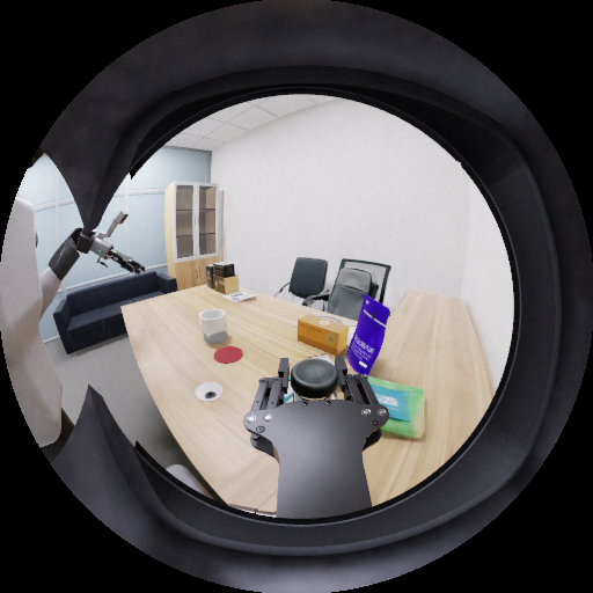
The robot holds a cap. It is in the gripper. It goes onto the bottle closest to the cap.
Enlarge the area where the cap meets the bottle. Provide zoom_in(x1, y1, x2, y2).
zoom_in(250, 310, 370, 430)
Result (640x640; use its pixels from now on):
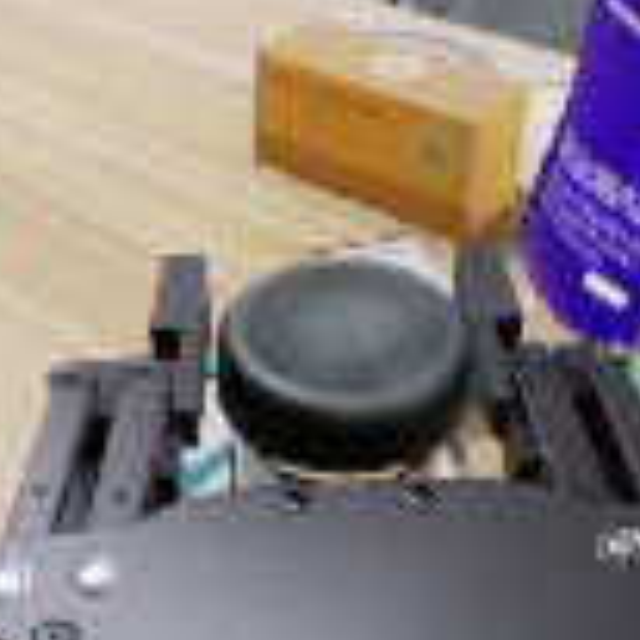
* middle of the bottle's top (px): (342, 415)
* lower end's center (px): (342, 384)
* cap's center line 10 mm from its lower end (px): (346, 338)
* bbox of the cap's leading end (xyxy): [213, 304, 470, 477]
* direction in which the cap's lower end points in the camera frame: [-0.01, 0.94, 0.34]
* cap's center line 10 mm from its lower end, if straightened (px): (346, 337)
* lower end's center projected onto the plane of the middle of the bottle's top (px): (339, 420)

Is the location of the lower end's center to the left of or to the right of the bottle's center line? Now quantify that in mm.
0.3 mm left

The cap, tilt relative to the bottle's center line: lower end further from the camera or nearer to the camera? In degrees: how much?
2 degrees further

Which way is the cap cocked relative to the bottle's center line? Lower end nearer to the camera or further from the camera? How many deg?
2 degrees further
